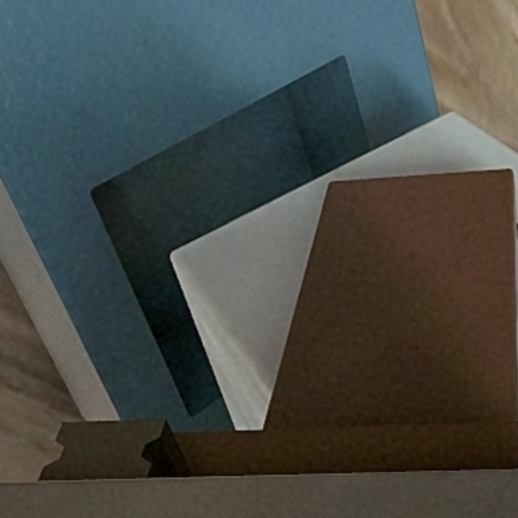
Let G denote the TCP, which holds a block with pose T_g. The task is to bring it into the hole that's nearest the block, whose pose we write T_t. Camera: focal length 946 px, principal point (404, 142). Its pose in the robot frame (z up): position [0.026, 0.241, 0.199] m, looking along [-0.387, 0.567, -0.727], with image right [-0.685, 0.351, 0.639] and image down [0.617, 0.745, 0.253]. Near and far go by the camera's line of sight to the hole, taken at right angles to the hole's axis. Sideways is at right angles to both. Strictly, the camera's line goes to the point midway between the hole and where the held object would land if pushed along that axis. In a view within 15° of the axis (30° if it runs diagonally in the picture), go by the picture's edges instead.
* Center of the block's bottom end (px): (347, 289)
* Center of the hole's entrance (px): (267, 235)
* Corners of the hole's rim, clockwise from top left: (88, 190), (344, 53), (402, 269), (190, 418)
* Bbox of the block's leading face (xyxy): [166, 107, 480, 461]
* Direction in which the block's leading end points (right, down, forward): [-0.55, -0.42, 0.72]
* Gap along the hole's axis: 29.8 mm
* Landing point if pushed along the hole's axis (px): (259, 235)

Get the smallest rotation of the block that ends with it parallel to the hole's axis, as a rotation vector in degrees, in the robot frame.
[6, -9, 0]

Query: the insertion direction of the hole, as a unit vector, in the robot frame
[0.00, 0.00, -1.00]

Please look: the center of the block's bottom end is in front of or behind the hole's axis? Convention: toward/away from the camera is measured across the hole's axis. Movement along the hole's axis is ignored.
In front

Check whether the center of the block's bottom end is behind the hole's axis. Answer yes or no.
No

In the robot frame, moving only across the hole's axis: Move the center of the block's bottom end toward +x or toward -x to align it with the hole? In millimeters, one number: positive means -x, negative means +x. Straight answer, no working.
1.5

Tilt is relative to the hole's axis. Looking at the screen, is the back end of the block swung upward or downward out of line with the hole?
downward

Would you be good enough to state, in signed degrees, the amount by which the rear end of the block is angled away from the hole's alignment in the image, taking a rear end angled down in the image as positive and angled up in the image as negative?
+11°

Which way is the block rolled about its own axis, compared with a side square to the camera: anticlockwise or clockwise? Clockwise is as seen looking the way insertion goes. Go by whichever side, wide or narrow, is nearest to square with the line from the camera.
Clockwise

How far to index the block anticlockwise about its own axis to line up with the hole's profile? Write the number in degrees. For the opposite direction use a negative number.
0
